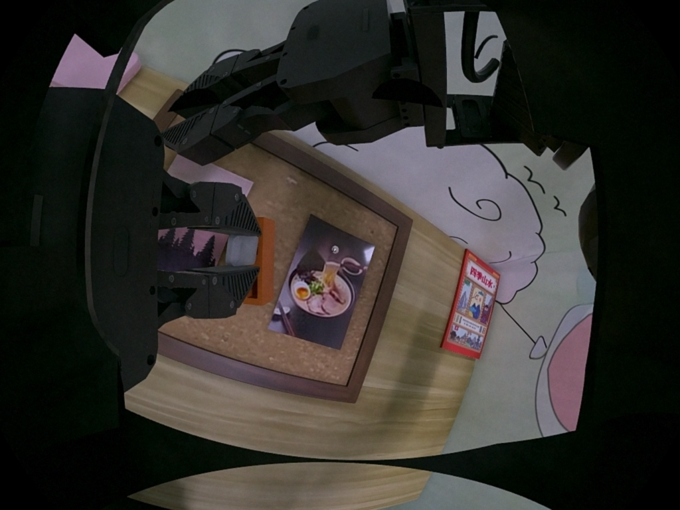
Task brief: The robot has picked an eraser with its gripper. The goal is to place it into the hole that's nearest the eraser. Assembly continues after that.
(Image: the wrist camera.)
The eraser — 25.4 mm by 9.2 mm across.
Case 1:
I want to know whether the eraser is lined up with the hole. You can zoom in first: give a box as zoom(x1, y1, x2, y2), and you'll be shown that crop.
zoom(200, 190, 300, 290)
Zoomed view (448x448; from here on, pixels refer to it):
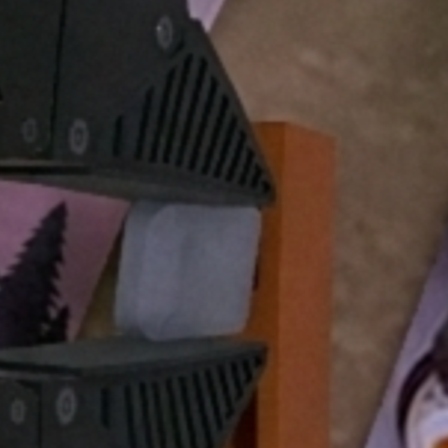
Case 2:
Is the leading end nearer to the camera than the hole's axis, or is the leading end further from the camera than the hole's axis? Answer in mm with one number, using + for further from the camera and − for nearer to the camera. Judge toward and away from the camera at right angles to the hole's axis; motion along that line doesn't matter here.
0
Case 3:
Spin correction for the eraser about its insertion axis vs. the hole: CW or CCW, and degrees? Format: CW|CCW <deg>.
CCW 8
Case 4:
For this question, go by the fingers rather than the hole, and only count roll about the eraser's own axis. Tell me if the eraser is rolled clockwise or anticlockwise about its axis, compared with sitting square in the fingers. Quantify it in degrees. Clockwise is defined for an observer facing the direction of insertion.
Clockwise, 7°
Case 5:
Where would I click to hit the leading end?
(235, 267)
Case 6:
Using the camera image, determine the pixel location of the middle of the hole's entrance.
(235, 223)
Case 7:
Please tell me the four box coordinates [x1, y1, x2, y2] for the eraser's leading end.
[207, 205, 264, 328]
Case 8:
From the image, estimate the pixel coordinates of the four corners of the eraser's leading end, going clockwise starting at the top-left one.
(223, 205), (264, 212), (247, 328), (207, 320)
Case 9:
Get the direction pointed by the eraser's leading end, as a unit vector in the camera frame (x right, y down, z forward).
[0.06, -0.03, 1.00]
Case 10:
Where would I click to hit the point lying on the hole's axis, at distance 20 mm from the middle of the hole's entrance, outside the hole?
(193, 220)
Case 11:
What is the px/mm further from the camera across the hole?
4.5
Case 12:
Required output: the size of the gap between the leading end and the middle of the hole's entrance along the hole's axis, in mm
0 mm
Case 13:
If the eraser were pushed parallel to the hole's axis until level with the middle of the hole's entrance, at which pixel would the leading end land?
(235, 267)
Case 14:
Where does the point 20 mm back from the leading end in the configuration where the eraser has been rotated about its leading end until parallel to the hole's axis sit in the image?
(193, 267)
